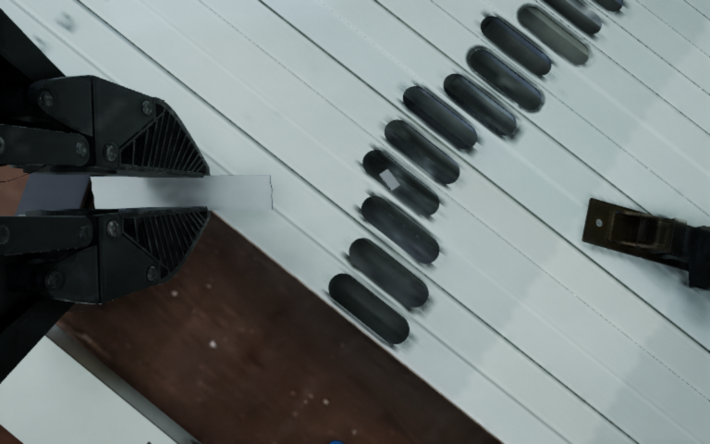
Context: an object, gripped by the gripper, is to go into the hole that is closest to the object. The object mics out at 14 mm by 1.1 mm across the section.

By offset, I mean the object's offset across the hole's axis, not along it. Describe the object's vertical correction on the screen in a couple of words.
Move it up
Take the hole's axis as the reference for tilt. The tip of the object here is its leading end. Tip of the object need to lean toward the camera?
Yes
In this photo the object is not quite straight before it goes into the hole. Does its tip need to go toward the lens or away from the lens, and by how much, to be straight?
Toward the lens, 10°
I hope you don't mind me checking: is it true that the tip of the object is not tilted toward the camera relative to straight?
Yes
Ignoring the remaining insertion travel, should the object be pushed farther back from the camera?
Yes.
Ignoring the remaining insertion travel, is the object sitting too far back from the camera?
No.
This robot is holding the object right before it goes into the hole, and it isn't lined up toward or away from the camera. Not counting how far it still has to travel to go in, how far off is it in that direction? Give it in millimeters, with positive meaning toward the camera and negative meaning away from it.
+9.1 mm
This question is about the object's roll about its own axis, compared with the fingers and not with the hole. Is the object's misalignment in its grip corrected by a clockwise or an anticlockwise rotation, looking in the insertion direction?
Clockwise
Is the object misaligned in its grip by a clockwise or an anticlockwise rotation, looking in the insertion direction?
Anticlockwise
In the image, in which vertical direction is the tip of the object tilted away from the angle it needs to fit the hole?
Down
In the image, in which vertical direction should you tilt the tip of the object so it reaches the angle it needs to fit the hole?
Up
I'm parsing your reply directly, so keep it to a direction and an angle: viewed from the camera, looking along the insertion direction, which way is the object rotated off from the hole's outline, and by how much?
counterclockwise 25°
